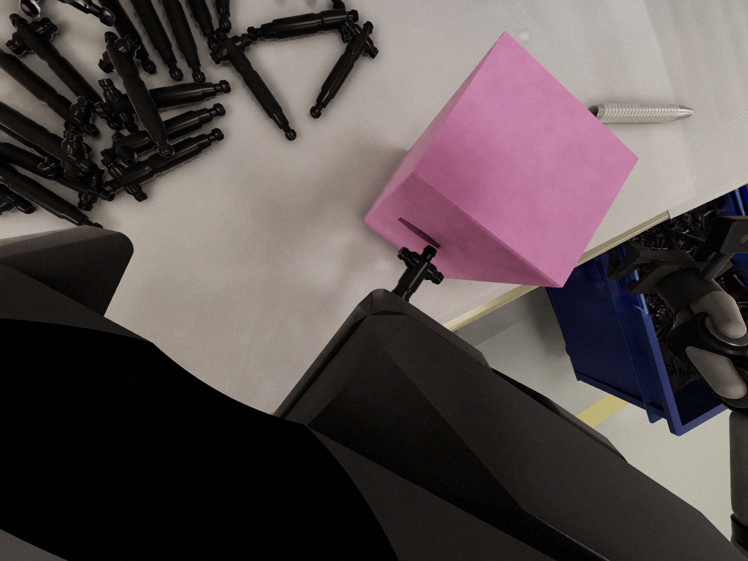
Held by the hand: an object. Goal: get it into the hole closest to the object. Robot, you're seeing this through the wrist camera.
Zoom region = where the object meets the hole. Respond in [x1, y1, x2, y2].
[390, 190, 510, 310]
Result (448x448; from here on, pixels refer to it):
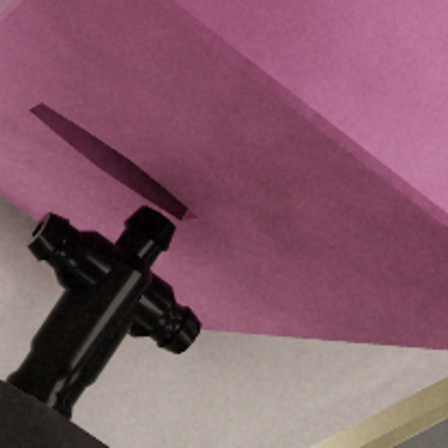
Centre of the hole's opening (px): (113, 163)
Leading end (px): (158, 217)
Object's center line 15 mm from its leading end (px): (82, 331)
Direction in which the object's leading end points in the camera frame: [0.56, -0.83, 0.04]
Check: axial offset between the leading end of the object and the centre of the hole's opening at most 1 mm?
No
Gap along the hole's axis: 3.0 mm
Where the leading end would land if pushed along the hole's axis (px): (172, 194)
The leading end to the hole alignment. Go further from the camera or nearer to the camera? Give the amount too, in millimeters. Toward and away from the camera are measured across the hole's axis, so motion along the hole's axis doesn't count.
1.8 mm further
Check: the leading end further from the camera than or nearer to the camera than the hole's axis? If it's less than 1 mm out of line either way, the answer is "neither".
Nearer
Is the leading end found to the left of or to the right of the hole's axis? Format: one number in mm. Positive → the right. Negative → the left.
7.3
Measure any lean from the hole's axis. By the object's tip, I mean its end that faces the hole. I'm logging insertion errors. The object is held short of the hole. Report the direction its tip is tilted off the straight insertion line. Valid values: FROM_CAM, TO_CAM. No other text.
TO_CAM
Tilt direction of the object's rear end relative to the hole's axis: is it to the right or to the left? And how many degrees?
1° left
